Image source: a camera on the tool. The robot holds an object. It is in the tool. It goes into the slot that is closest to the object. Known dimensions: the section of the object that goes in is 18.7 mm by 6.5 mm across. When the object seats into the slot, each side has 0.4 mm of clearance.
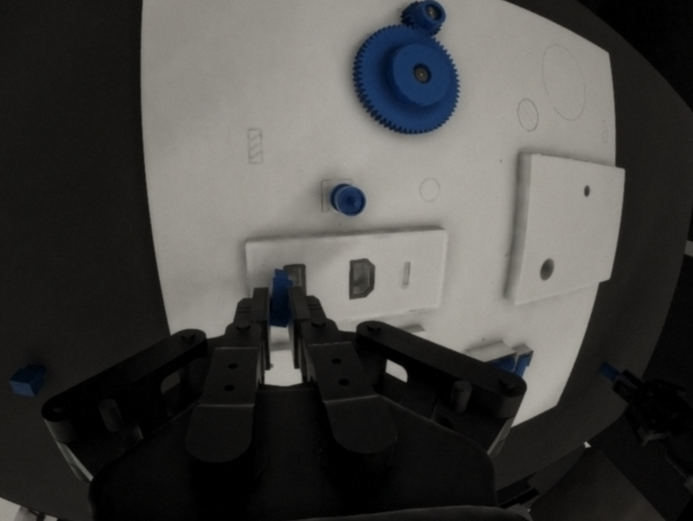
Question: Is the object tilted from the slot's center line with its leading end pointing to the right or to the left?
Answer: right
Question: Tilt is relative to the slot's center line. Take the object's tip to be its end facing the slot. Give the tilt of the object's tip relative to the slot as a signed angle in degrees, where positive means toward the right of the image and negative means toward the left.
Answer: +6.1°
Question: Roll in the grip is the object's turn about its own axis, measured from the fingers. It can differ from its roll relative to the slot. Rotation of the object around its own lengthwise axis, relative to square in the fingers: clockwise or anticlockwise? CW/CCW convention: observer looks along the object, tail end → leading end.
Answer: clockwise
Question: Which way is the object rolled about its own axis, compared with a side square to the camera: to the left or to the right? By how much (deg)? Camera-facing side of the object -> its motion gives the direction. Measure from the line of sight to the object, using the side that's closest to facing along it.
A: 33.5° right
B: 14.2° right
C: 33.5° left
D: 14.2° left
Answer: B
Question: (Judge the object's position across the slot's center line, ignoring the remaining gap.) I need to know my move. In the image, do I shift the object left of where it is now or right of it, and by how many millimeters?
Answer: Right of it, 8.6 mm
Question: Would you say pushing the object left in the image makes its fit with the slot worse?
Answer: Yes
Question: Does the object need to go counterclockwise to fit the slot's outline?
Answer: Yes
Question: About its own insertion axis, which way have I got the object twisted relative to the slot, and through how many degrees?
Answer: Clockwise, through 14.2 degrees.
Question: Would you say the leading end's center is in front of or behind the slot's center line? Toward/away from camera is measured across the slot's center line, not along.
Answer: in front
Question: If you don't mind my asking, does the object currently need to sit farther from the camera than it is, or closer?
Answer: farther
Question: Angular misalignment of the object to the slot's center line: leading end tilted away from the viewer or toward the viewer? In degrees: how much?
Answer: 13.8° toward
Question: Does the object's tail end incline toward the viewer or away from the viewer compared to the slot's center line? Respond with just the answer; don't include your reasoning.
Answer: away
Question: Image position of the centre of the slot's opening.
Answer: (295, 285)
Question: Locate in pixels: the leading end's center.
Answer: (277, 284)
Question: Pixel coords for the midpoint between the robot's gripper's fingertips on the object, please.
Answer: (278, 312)
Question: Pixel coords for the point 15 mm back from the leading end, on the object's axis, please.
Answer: (278, 302)
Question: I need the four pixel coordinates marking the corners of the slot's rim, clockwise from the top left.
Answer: (287, 268), (301, 267), (302, 301), (288, 302)
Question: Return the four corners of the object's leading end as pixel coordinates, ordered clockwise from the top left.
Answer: (274, 268), (287, 270), (279, 298), (267, 297)
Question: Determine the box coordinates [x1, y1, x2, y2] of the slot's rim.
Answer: [287, 267, 302, 302]
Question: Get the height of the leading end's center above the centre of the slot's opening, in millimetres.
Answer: 5.0
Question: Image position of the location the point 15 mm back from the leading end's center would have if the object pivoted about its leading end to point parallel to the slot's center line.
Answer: (279, 295)
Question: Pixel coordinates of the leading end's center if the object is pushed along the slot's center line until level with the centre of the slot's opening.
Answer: (276, 280)
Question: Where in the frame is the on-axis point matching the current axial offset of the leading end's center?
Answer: (296, 289)
